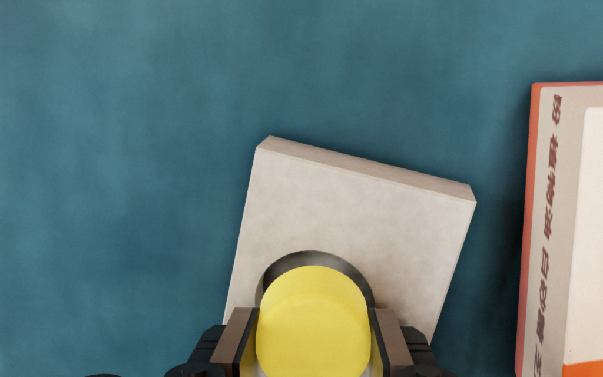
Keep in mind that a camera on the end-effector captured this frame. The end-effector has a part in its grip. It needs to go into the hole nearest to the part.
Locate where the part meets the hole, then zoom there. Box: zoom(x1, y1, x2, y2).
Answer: zoom(200, 140, 420, 360)
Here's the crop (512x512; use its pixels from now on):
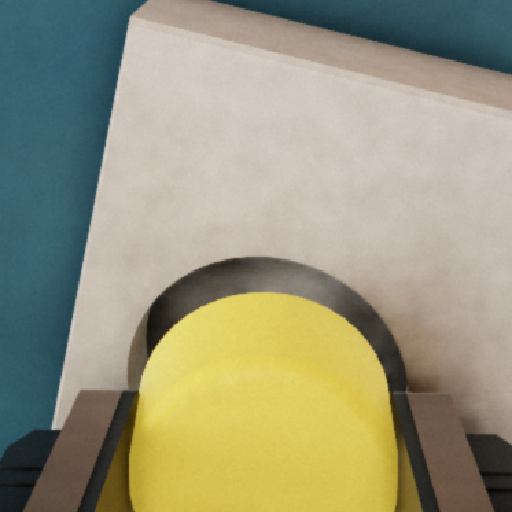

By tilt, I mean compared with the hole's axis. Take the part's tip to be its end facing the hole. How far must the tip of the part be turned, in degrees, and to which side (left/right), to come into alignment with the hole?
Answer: 8 degrees, right

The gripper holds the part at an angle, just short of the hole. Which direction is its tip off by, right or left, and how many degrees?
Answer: Left, 8 degrees

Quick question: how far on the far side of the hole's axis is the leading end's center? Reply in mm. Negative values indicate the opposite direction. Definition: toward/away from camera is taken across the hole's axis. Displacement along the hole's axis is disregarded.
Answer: 0.5

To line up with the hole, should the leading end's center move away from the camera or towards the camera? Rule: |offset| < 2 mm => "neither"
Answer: neither
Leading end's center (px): [263, 406]
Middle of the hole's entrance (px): [265, 388]
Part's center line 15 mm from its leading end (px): [263, 473]
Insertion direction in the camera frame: [0.16, -0.28, 0.95]
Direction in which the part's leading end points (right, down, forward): [0.02, -0.29, 0.96]
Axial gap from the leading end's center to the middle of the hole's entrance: 3.4 mm
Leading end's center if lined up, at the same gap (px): [261, 401]
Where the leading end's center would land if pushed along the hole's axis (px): [267, 393]
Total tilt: 8 degrees
